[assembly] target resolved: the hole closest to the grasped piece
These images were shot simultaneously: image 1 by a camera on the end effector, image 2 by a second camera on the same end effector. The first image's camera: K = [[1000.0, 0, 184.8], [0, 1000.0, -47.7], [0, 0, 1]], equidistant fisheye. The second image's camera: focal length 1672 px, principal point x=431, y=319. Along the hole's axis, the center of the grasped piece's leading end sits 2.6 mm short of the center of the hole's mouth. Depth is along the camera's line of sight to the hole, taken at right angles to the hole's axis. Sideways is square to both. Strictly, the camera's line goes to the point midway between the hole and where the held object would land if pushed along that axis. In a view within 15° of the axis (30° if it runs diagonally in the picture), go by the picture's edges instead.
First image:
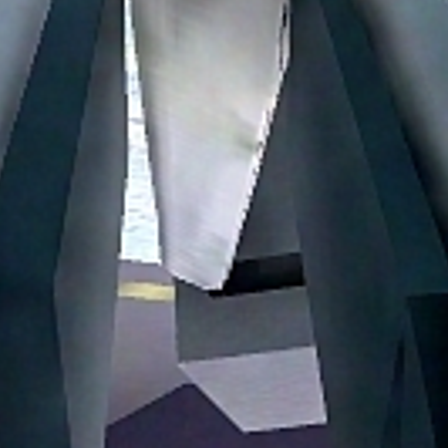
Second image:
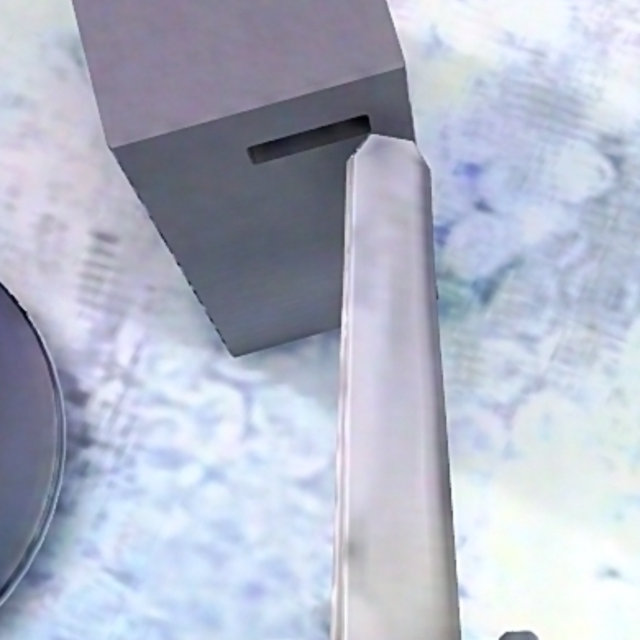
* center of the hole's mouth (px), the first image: x=256, y=275
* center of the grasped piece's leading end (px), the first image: x=193, y=275
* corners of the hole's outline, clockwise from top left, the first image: x=206, y=265, x=305, y=250, x=308, y=284, x=208, y=299
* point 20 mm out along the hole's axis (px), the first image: x=228, y=220
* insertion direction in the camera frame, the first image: [0.23, 0.61, 0.76]
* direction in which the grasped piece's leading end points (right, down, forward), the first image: [-0.02, 0.62, 0.78]
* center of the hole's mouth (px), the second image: x=309, y=139
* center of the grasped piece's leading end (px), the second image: x=388, y=141
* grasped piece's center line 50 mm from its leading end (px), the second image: x=396, y=592
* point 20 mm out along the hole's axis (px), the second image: x=356, y=304
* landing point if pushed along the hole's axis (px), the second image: x=382, y=120
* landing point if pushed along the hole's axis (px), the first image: x=197, y=281
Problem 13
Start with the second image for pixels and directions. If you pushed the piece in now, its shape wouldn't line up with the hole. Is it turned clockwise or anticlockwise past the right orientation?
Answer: It's turned clockwise past it.
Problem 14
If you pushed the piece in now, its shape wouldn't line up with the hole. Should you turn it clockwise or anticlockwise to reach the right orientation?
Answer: Turn it anticlockwise.
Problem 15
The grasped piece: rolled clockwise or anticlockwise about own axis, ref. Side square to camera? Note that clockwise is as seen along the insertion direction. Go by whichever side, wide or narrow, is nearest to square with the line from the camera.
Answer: clockwise
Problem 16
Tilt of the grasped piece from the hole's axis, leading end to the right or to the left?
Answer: right
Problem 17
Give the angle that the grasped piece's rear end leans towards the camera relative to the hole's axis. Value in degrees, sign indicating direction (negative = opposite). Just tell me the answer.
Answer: 1
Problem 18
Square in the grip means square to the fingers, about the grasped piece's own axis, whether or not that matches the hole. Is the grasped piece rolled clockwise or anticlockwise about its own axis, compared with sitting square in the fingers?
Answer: clockwise
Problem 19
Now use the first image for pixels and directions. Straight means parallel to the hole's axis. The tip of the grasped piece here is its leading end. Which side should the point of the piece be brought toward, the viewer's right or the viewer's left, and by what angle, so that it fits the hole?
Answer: The viewer's right, 13°
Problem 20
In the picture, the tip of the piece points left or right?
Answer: left
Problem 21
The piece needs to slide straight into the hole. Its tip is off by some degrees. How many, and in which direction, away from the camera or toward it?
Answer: 7 degrees, away from the camera.
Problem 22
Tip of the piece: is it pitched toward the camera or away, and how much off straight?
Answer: Away, 7°
